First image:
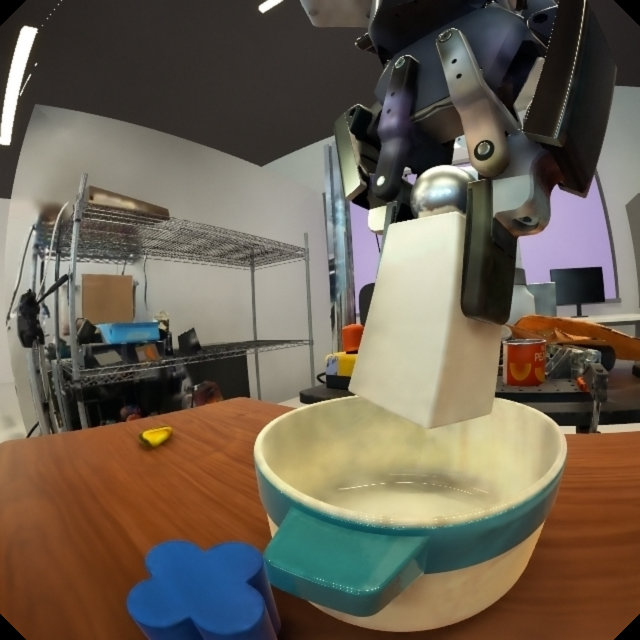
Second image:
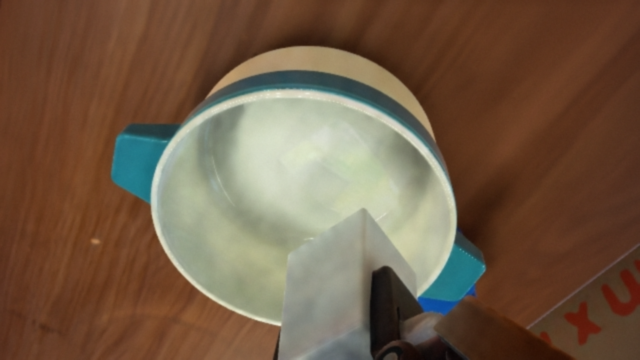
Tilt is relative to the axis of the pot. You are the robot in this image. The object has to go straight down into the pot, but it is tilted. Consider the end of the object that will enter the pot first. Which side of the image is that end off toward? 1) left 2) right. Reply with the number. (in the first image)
1
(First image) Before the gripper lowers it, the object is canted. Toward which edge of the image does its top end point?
Right
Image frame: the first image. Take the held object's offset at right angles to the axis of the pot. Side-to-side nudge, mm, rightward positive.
-3.6 mm
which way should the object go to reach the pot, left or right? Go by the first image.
left
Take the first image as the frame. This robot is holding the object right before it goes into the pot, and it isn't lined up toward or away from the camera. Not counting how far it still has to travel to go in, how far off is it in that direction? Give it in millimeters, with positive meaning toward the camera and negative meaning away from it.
+21.8 mm
